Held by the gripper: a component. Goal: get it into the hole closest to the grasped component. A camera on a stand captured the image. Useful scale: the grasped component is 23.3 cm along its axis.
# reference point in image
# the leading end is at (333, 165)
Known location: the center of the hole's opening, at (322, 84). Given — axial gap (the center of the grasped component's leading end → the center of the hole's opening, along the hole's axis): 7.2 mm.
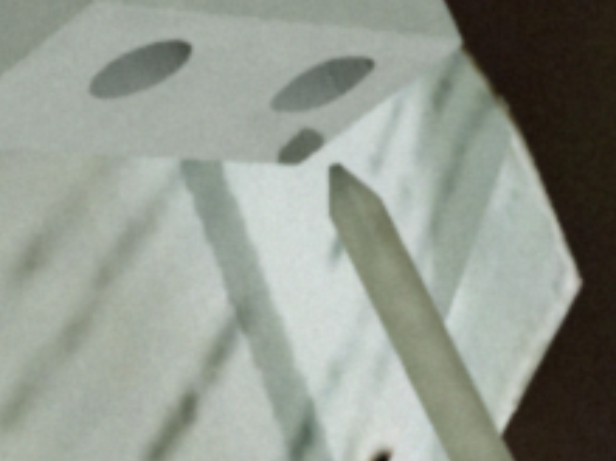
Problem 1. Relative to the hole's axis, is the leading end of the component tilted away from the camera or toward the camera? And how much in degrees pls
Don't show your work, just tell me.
0°
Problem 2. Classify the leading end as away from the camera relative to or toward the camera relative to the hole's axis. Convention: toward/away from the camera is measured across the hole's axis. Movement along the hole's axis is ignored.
away
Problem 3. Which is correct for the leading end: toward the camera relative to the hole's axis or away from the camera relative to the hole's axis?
away
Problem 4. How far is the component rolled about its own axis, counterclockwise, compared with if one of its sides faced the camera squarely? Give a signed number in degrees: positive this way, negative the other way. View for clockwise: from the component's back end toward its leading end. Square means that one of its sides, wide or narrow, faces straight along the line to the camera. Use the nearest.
32
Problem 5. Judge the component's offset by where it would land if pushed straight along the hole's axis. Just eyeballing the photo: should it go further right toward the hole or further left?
It should go further right.
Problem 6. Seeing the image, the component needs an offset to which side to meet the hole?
The right
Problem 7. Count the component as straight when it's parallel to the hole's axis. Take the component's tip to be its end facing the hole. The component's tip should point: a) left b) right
b
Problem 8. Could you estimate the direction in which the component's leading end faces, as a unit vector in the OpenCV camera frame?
[-0.40, -0.84, 0.37]
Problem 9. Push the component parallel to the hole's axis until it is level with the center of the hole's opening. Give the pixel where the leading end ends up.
(306, 105)
